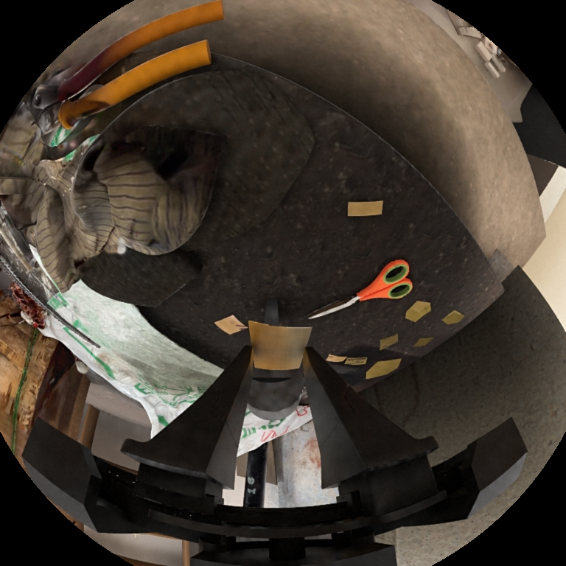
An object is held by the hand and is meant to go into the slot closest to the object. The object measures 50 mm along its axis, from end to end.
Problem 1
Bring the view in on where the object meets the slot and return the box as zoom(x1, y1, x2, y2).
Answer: zoom(240, 310, 340, 410)
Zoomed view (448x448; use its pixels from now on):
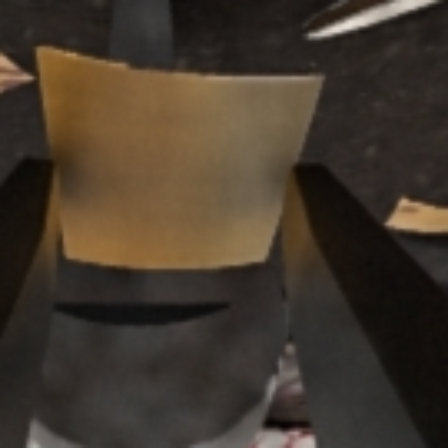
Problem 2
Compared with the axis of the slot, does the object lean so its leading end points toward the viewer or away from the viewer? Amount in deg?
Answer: 0 degrees
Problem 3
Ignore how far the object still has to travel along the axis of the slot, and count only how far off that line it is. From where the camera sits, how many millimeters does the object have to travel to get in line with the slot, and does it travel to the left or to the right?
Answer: 4.9 mm, to the left
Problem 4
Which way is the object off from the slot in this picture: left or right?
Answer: right
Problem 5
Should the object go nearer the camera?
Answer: No
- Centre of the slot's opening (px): (137, 315)
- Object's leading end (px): (166, 265)
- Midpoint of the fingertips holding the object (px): (181, 179)
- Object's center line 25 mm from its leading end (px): (164, 179)
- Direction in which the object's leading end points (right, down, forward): [-0.01, 0.73, 0.69]
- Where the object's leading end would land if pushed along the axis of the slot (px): (168, 335)
